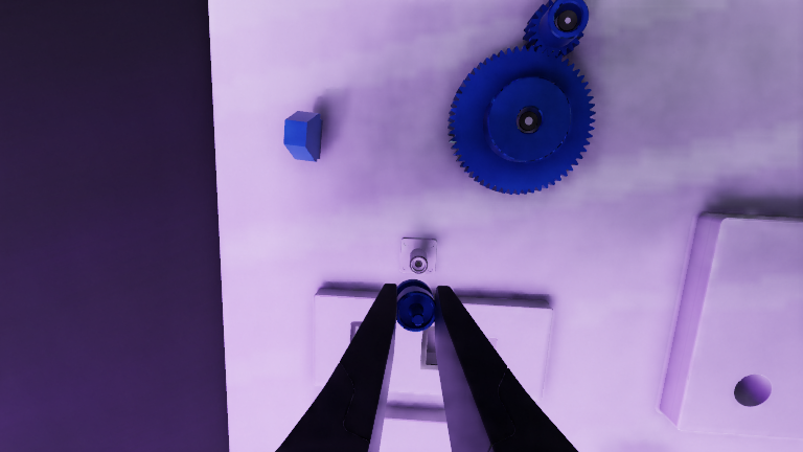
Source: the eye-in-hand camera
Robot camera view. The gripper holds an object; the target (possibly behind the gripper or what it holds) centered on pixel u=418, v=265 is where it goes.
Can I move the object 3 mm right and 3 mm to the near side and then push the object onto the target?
Not yet. Swing the object's tail end 5° left and 5° to the far side, pivoting on its leading end. Then make that move, and push it straight on.
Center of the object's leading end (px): (412, 298)
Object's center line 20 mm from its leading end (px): (417, 317)
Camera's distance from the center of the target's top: 15.4 cm
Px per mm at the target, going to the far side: 2.1
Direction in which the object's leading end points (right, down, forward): [-0.04, -0.09, 1.00]
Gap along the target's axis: 31 mm
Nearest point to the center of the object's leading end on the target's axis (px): (419, 289)
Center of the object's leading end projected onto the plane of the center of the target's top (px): (413, 272)
